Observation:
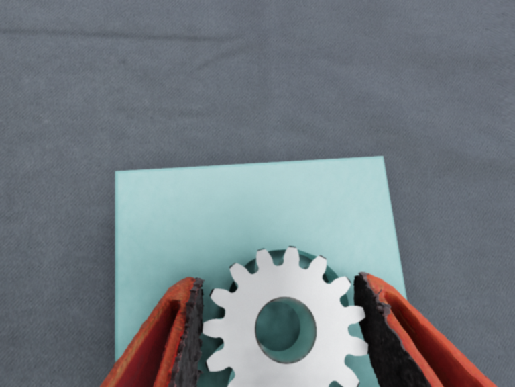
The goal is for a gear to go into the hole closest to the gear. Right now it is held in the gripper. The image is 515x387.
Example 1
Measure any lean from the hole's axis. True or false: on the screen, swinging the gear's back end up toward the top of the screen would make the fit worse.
True

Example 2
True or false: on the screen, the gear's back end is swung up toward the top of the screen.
True

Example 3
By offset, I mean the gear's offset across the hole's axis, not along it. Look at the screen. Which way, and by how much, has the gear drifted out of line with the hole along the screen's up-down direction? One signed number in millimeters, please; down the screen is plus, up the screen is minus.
+3.4 mm

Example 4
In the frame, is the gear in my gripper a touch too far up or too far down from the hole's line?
down

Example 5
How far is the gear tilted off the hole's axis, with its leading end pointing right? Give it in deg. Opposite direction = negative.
3.3
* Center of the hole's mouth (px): (288, 312)
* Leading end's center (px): (277, 325)
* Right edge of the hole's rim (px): (349, 311)
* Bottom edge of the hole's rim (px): (289, 382)
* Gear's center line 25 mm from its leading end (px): (285, 329)
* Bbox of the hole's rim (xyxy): [225, 248, 349, 380]
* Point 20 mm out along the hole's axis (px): (300, 324)
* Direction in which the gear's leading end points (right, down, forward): [-0.03, 0.35, 0.94]

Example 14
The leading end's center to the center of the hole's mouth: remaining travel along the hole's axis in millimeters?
Can't tell exactly when looking along the axis: roughly 0 to 6 mm. A look from the side would settle it.
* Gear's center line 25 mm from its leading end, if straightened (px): (291, 346)
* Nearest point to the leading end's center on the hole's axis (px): (290, 314)
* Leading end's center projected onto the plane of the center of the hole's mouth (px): (275, 323)
